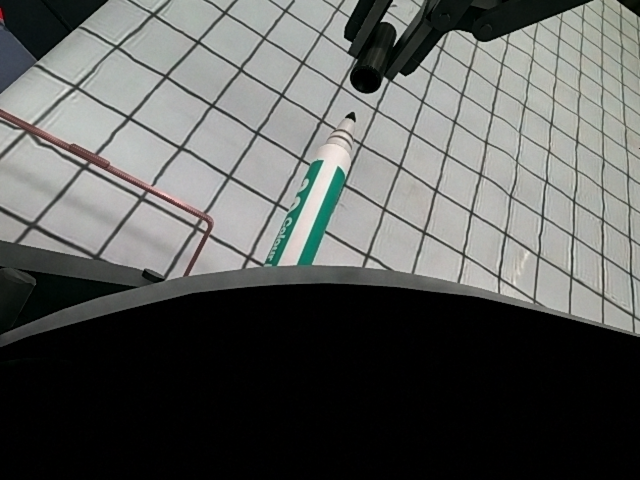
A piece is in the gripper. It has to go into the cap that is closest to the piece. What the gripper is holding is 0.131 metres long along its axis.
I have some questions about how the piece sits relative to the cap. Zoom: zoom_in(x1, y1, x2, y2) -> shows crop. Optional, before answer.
zoom_in(310, 50, 420, 160)
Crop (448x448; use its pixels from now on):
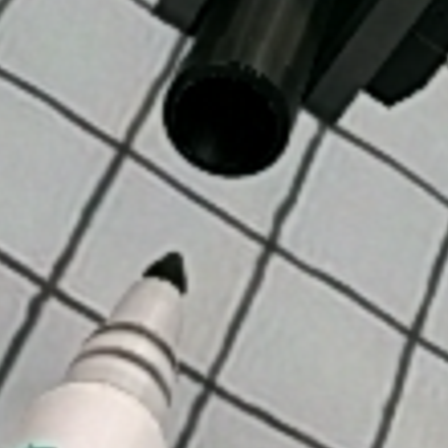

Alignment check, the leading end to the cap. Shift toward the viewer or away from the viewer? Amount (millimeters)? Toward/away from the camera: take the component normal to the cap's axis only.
3.0 mm toward

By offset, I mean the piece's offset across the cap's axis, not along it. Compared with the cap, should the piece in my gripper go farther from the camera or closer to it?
It should go closer to the camera.

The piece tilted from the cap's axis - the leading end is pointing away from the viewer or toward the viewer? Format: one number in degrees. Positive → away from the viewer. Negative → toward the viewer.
-1

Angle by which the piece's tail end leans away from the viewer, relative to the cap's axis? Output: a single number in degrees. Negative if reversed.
1

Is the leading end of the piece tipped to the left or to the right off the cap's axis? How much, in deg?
1° right
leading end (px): (175, 256)
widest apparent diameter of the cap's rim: 106 px
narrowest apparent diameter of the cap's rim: 89 px
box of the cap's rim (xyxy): [173, 76, 276, 169]
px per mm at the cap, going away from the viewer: 7.0
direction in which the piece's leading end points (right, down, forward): [0.31, -0.79, 0.53]
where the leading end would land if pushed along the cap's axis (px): (221, 144)
